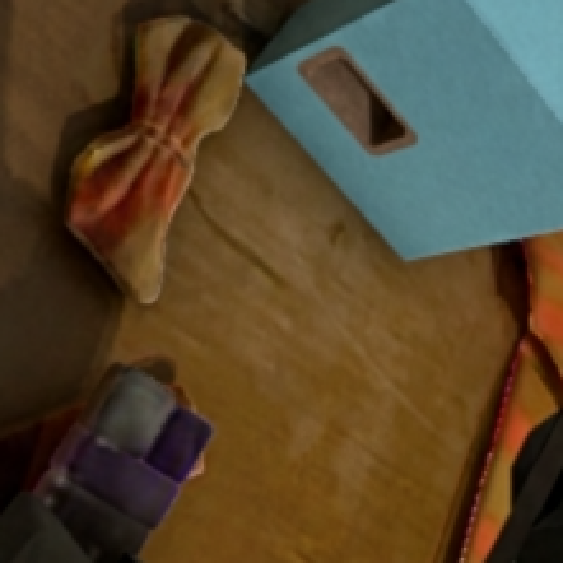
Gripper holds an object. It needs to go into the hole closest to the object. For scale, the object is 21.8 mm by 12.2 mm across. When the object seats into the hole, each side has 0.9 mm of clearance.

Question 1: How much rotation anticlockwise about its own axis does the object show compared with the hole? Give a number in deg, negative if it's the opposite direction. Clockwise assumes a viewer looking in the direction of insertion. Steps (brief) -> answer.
Across its leading end, its midline runs from (121, 360) to (209, 417)
Matched to the hole, that would run from (122, 360) to (209, 417)
So it's rolled about 2° anticlockwise
So: 2
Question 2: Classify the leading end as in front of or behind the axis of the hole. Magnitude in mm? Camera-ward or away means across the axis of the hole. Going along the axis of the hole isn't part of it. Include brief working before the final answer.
Leading end at (166, 389), hole at (356, 103)
Gap along the axis ≈ 82.8 mm
Pushed straight in, it lands at (381, 98)
Its miss has a component of 18.8 px toward the viewer
Scale that way ≈ 2.85 px/mm
Offset = 18.8 / 2.85 = 6.6 mm
So: In front, 6.6 mm
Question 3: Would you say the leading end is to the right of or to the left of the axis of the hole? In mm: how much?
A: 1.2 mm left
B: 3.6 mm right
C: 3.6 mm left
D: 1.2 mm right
B
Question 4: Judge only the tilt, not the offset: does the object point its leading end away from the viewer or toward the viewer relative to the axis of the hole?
Toward
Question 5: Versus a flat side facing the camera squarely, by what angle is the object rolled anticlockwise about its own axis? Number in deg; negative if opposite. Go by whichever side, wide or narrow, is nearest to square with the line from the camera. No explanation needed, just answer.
-20
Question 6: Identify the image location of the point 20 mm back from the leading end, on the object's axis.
(109, 481)
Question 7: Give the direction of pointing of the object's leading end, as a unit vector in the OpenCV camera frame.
[0.52, -0.84, 0.12]
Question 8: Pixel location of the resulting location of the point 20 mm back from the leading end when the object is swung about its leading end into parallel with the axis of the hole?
(104, 473)
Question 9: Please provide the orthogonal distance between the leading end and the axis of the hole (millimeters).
7.5 mm
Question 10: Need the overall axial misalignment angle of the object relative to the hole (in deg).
17°
